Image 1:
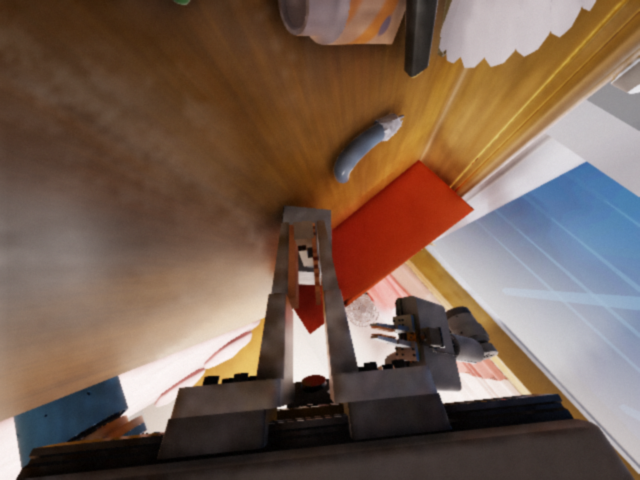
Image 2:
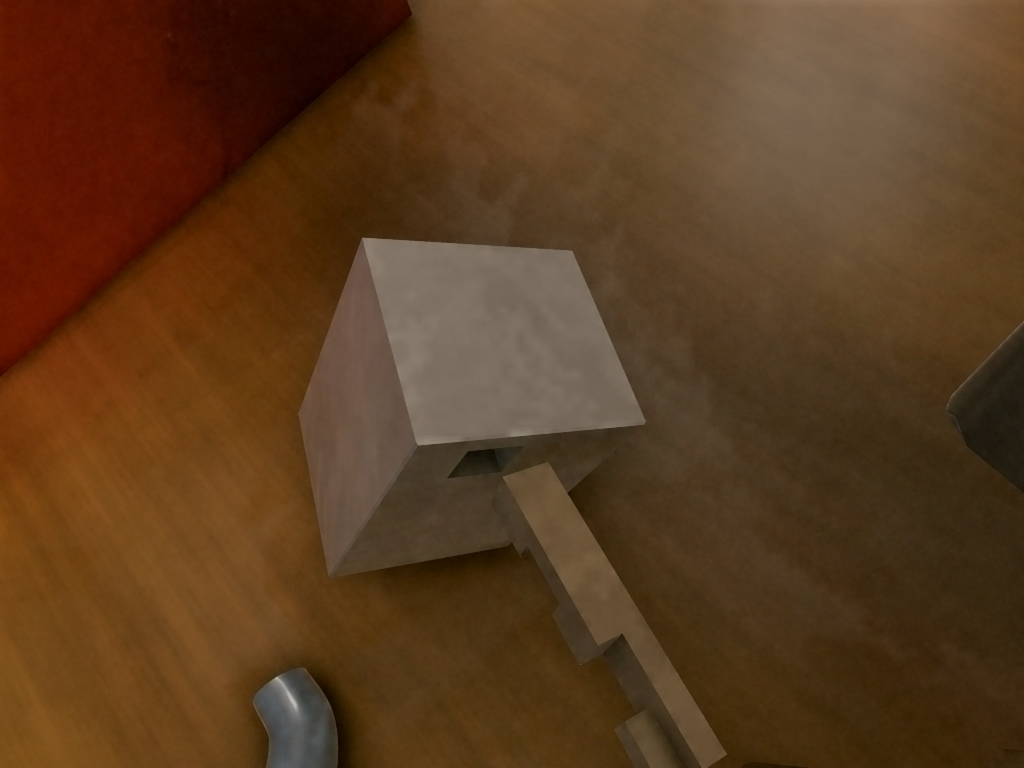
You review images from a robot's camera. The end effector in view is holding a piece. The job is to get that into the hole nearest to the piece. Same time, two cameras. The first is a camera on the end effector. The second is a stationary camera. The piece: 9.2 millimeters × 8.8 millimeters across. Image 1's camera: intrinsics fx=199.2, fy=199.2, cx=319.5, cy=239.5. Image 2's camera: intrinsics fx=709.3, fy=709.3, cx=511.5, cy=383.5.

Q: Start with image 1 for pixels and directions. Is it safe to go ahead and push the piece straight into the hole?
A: No. Swing the piece's tail end 5 degrees right and 11 degrees farther from the camera, pivoting on its leading end. Twist it 7 degrees clockwise, as seen from its tail end. Shift the piece 4.0 mm right and 2.5 mm farther from the camera. Then push it straight in.
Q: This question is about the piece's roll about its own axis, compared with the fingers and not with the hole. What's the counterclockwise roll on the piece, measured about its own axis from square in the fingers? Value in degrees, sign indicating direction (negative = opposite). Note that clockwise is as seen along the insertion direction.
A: +1
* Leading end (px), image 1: (309, 260)
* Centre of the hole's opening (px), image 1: (313, 261)
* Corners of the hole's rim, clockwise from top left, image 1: (307, 255), (320, 256), (320, 268), (307, 267)
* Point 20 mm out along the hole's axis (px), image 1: (317, 252)
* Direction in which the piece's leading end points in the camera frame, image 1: [-0.02, 0.30, 0.95]
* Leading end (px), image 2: (519, 482)
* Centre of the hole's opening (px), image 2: (485, 462)
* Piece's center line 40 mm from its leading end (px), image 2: (645, 701)
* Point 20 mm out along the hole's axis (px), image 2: (519, 571)
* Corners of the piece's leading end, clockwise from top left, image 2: (502, 477), (548, 461), (534, 488), (491, 503)
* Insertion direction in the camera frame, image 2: [-0.29, -0.85, 0.44]
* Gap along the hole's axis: 5.2 mm
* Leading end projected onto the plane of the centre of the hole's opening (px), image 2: (510, 456)
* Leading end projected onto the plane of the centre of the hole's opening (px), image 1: (308, 262)
